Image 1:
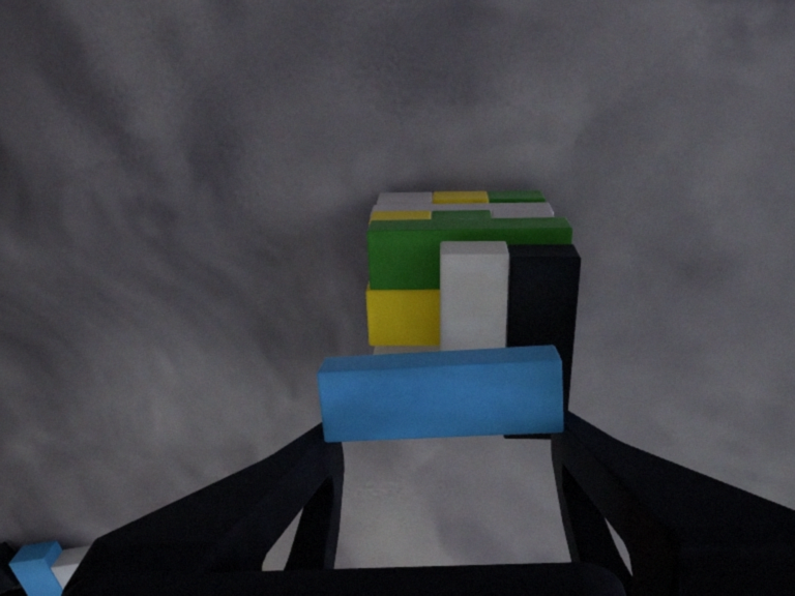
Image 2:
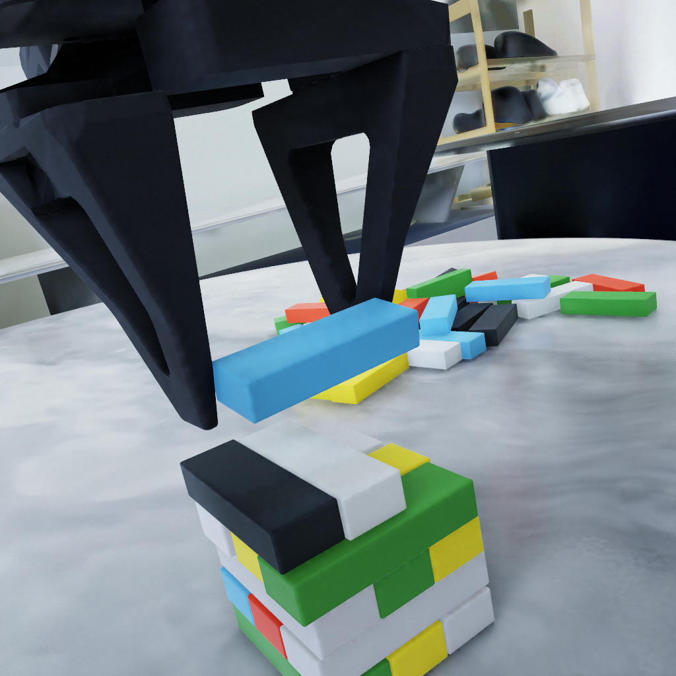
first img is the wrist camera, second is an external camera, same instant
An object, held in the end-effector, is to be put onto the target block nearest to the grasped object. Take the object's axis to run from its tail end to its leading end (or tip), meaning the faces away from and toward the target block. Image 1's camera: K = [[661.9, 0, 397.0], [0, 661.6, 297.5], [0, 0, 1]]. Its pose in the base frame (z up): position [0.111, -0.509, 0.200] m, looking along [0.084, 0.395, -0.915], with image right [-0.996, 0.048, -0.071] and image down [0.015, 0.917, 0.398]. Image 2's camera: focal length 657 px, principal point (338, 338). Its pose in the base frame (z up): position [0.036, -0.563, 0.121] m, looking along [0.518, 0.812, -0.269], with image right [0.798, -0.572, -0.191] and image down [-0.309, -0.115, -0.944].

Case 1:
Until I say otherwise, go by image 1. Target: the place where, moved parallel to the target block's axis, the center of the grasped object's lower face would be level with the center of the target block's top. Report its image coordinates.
(441, 328)
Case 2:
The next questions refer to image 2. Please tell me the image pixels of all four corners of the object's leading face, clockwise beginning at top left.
(216, 401), (378, 331), (420, 346), (254, 425)
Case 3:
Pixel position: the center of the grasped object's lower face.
(323, 372)
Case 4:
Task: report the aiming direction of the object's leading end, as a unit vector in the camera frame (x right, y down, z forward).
[0.10, 0.91, 0.39]
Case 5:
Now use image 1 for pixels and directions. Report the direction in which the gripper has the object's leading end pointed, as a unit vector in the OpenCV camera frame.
[0.08, -0.25, 0.97]
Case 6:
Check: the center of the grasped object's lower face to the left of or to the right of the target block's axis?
right
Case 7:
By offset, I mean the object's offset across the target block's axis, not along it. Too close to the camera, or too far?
Too far.
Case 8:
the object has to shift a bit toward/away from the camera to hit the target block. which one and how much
toward, 1.9 mm
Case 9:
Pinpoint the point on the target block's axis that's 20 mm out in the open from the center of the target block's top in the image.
(398, 355)
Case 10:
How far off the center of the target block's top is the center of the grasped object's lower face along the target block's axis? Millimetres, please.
28.7 mm
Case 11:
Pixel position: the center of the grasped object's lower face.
(440, 384)
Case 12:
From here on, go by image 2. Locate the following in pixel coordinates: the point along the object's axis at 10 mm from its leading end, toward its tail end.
(319, 335)
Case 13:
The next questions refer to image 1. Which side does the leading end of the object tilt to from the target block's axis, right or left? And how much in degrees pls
0.9 degrees right
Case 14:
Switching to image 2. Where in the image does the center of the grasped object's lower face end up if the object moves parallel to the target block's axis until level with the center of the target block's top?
(345, 476)
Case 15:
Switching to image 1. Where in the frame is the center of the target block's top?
(404, 318)
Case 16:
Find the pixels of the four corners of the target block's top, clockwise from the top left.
(364, 290), (441, 289), (442, 346), (368, 347)
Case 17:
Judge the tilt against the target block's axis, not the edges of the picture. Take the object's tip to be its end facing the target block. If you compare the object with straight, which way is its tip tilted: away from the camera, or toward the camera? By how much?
Away from the camera, 8.9 degrees
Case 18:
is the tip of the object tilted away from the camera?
yes
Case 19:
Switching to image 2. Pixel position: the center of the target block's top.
(382, 464)
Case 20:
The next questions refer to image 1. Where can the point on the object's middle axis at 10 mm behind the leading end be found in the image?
(439, 402)
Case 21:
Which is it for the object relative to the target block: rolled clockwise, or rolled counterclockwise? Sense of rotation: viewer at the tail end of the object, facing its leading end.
counterclockwise
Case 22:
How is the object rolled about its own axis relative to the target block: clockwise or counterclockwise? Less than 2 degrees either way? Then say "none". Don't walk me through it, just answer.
counterclockwise
